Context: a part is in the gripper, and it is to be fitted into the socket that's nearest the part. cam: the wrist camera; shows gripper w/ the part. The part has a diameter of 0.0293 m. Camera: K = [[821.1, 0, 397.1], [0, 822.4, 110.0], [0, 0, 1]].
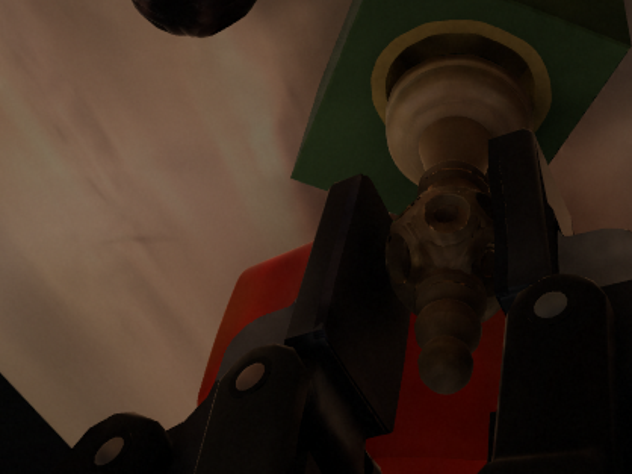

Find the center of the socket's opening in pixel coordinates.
[459, 94]

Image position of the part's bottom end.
[459, 116]

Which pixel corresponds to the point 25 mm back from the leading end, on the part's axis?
[453, 187]

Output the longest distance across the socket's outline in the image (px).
151 px

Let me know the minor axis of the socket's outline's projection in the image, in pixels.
116 px

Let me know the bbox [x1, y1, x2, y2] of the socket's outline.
[385, 32, 536, 149]

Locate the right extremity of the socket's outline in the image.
[536, 101]

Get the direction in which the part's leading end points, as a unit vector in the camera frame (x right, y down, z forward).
[0.10, -0.49, 0.86]

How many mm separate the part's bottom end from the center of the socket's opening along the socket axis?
3.4 mm

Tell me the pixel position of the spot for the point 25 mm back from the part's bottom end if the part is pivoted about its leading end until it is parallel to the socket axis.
[450, 206]

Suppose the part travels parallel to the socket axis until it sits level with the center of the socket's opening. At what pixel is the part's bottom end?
[460, 105]

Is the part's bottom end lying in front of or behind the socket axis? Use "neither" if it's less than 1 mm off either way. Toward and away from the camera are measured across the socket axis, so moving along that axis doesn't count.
behind

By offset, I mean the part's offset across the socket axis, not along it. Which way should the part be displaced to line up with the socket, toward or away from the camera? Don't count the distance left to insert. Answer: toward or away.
toward

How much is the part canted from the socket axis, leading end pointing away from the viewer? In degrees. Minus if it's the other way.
10

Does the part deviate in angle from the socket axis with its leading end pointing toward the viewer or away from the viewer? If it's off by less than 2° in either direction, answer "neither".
away
